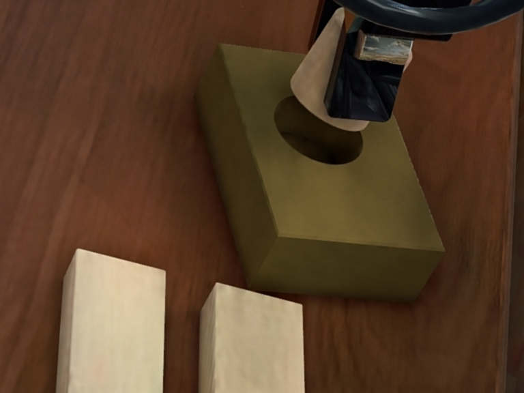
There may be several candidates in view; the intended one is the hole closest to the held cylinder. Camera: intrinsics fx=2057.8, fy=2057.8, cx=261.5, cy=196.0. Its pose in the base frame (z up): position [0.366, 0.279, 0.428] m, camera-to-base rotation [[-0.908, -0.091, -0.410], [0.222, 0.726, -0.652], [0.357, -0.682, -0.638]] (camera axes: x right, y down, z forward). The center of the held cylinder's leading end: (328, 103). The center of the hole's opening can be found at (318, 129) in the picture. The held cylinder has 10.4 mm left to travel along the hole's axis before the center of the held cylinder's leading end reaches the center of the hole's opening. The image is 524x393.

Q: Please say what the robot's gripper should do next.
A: Tilt the held cylinder's back end 4.7° left and 12.7° to the near side, pivoting on its lower end. Shift the held cylinder 1.3 mm right and 1.1 mm to the near side. Then slide it straight in.

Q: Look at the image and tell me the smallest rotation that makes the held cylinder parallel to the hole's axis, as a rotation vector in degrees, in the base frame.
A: [-8, 11, 0]

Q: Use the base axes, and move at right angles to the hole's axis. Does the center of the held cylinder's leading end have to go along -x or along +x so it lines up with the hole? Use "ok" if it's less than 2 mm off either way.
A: ok

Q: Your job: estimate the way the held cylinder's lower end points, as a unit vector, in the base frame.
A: [0.19, 0.14, -0.97]

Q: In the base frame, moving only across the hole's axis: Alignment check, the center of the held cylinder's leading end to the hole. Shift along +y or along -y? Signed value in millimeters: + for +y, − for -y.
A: 1.6

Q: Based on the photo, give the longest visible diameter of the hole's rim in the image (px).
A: 97 px

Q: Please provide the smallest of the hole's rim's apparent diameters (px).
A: 58 px

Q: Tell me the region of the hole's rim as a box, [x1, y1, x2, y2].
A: [273, 95, 363, 164]

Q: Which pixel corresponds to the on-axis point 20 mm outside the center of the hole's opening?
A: (341, 85)

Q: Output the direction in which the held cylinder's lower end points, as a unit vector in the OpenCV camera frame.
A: [-0.49, 0.75, 0.45]

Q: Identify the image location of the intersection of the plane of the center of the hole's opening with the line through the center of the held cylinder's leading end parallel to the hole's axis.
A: (316, 125)
